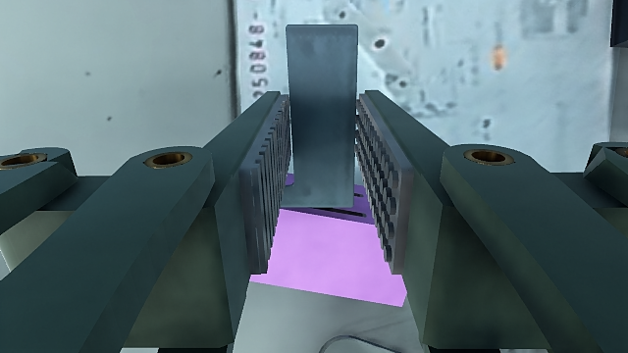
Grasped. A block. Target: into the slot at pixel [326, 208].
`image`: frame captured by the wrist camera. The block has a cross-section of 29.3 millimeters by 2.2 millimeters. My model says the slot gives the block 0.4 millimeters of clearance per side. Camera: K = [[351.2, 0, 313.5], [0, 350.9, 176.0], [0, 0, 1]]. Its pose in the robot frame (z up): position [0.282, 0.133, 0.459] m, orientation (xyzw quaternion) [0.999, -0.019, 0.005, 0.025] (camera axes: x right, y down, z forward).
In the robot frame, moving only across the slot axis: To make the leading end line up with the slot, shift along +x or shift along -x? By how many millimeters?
5.2 mm +x
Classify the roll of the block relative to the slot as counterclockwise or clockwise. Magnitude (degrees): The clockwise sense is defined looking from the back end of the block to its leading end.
3 degrees counterclockwise
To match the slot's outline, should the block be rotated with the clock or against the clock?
with
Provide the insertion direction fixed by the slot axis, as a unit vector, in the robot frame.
[-0.19, -0.91, -0.36]
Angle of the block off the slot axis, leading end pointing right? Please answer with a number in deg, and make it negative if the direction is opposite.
8
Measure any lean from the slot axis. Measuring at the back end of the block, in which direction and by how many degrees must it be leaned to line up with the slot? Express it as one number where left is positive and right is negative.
-8°
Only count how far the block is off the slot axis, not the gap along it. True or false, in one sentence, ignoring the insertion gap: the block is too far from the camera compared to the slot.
False, it is not too far from the camera.
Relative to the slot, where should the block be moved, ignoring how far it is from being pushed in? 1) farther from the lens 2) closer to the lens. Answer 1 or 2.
1
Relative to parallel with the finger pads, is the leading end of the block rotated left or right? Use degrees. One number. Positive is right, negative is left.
-2
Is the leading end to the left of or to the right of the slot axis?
Left
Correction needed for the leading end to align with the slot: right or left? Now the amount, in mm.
4.3 mm right
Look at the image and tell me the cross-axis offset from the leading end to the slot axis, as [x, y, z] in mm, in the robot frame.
[5.2, 1.7, -7.1]
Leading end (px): (316, 207)
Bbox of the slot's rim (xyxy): [290, 200, 363, 216]
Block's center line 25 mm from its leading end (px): (317, 145)
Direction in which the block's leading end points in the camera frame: [-0.02, 0.92, 0.40]
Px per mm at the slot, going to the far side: 1.2
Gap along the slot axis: 4.1 mm
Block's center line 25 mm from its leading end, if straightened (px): (327, 146)
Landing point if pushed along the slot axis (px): (314, 216)
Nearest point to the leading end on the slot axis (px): (328, 200)
